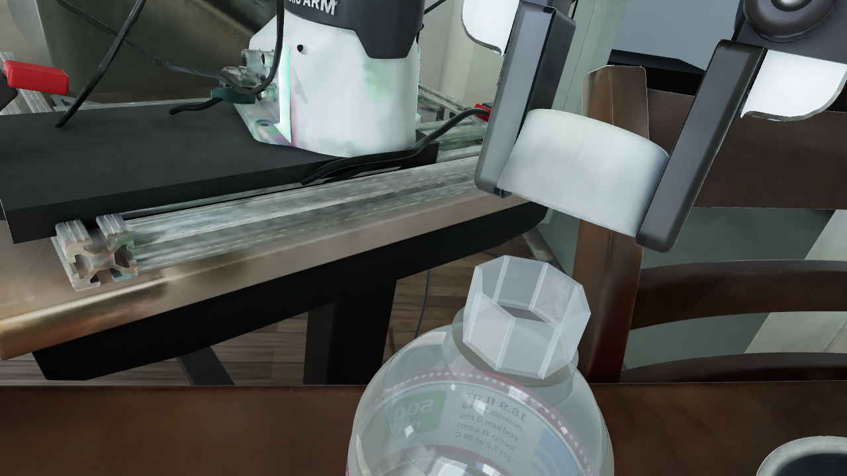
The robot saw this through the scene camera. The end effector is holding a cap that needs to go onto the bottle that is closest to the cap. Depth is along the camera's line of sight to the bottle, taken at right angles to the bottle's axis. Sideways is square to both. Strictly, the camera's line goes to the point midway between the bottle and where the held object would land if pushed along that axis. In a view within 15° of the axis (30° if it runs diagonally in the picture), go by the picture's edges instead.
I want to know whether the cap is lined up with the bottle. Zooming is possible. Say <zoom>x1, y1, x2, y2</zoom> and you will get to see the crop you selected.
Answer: <zoom>390, 80, 690, 380</zoom>
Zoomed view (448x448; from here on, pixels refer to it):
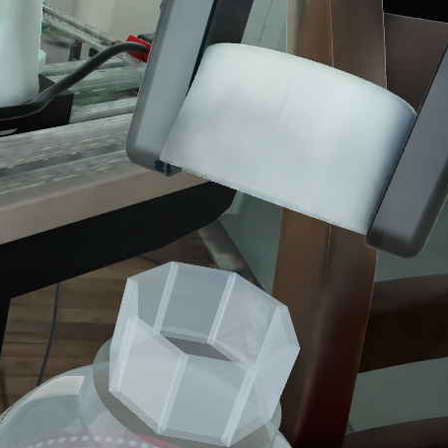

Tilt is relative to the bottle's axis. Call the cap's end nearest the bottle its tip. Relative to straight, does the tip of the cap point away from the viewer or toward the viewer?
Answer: toward

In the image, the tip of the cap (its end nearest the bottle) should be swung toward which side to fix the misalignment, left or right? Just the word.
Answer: right

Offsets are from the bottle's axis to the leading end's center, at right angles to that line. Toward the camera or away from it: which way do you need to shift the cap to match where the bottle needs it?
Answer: Toward

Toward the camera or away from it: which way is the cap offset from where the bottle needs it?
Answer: Away

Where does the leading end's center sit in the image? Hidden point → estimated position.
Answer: (261, 197)

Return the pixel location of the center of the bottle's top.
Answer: (211, 312)

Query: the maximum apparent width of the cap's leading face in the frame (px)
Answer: 227 px

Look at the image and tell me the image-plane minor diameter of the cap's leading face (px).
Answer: 5 px

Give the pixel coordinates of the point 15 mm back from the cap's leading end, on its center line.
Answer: (303, 92)

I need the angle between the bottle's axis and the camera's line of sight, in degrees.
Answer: 57 deg

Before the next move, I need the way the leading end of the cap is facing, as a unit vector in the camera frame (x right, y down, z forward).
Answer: [-0.34, 0.93, 0.12]

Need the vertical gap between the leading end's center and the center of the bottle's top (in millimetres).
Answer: 14 mm

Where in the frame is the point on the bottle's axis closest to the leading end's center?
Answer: (241, 222)

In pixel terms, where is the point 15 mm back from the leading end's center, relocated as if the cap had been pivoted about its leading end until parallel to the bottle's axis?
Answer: (296, 93)

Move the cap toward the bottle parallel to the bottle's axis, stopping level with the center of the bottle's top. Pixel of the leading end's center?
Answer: (232, 282)
